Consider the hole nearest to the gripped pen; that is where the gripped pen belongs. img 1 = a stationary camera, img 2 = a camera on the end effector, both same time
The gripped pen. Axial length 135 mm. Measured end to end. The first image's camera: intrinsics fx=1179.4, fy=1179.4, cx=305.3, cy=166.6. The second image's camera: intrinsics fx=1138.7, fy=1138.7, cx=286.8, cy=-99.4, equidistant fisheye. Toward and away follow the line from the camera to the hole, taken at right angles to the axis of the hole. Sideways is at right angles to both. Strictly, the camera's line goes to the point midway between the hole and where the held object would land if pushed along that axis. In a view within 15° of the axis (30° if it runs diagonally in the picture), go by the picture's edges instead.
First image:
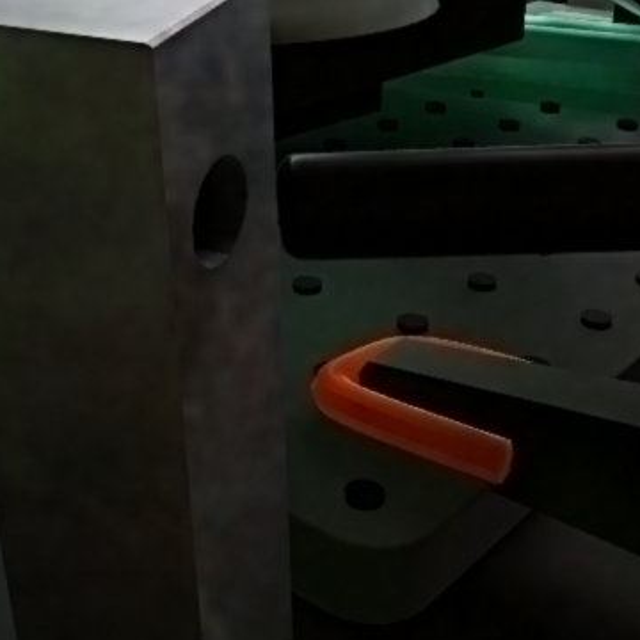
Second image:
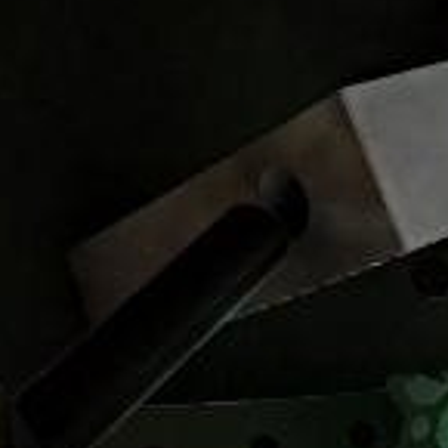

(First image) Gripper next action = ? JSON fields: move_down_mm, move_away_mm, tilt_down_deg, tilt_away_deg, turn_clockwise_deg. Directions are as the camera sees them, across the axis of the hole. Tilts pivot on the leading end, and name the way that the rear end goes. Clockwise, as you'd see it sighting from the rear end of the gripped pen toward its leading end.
{"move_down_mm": 1.3, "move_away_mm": -2.2, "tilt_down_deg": 12, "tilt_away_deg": -17, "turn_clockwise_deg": 0}
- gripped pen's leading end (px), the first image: (277, 207)
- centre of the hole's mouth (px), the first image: (220, 211)
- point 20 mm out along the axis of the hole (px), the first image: (414, 245)
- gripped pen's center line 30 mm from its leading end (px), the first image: (584, 197)
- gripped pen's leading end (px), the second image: (263, 228)
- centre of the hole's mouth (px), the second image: (283, 204)
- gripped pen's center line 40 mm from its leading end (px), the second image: (78, 402)
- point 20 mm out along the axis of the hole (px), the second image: (172, 237)
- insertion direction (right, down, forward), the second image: [0.75, -0.07, 0.66]
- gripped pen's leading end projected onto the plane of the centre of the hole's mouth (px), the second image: (289, 219)
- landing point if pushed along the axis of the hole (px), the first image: (231, 199)
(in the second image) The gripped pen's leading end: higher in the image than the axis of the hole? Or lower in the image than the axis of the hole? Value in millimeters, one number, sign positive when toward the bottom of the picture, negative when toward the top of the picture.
2.5
